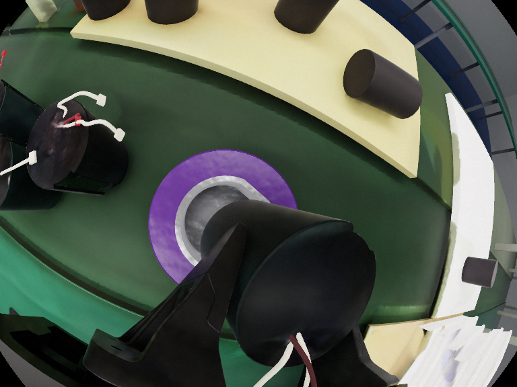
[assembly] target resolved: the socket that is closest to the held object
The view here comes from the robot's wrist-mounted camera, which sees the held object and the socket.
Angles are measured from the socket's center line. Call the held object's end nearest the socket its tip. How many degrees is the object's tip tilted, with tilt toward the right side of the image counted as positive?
-7°
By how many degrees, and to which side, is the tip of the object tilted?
7° to the left
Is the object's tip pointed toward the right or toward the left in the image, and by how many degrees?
Toward the left, 7°
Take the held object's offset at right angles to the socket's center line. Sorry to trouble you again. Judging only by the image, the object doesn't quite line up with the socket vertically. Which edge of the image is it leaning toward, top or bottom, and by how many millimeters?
Bottom, 14.0 mm
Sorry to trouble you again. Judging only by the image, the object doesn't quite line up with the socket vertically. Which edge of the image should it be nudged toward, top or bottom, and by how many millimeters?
Top, 14.0 mm
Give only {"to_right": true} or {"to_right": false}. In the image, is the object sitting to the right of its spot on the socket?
{"to_right": true}
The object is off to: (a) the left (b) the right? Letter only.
b
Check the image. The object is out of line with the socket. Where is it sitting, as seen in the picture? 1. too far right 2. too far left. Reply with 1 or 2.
1
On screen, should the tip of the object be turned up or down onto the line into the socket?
down
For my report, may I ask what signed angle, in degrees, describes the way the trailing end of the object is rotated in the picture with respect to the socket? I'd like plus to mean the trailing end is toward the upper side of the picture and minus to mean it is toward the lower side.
-6°
